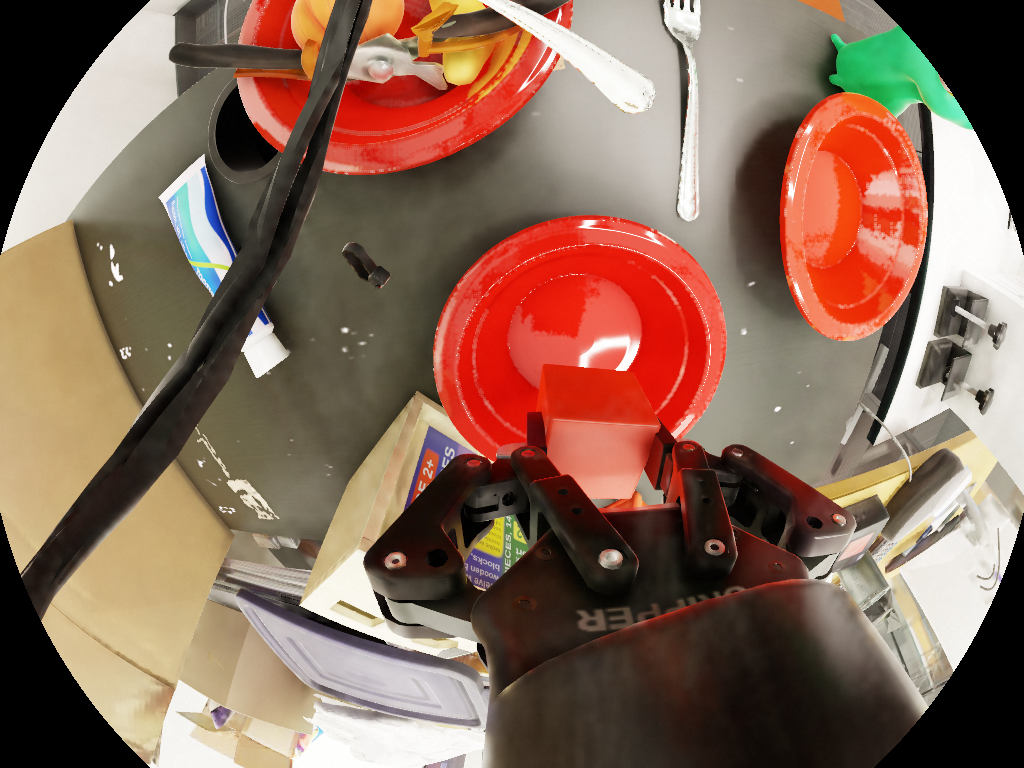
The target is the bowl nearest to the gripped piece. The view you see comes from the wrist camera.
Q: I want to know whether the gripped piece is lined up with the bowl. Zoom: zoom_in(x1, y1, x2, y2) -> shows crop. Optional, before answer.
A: zoom_in(320, 190, 760, 630)
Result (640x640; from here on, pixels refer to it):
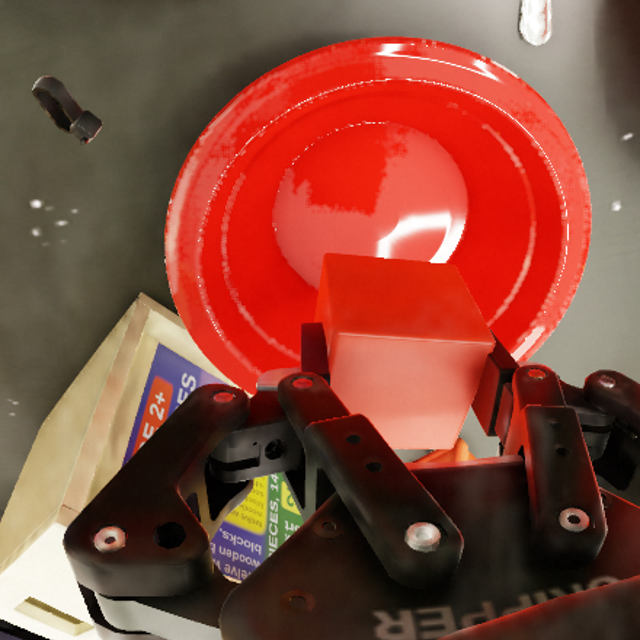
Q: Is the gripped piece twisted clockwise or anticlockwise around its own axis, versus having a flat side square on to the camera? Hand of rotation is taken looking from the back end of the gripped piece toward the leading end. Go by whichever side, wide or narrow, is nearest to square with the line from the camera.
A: clockwise
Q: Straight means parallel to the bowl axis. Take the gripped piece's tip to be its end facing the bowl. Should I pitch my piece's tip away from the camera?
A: No.
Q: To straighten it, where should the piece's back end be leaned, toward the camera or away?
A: It should be leaned away from the camera.
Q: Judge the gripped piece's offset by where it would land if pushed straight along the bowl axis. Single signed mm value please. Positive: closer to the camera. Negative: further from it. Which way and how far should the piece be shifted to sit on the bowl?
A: 1.5
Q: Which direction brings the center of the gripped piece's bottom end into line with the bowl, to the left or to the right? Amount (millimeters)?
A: 8.1 mm right
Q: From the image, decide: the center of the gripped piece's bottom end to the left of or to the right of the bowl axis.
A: left
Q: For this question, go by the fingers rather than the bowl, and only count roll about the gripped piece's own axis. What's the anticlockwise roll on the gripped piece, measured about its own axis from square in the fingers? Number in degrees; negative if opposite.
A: -6
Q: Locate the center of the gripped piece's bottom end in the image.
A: (379, 312)
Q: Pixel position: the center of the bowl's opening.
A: (391, 273)
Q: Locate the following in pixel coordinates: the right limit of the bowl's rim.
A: (563, 220)
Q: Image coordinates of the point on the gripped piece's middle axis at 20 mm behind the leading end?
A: (388, 346)
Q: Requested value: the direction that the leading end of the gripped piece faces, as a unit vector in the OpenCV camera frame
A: [0.01, -0.51, 0.86]
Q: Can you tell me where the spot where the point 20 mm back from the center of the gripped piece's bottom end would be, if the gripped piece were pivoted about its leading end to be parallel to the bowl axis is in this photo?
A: (388, 347)
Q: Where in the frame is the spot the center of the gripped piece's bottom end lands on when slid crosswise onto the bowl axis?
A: (400, 302)
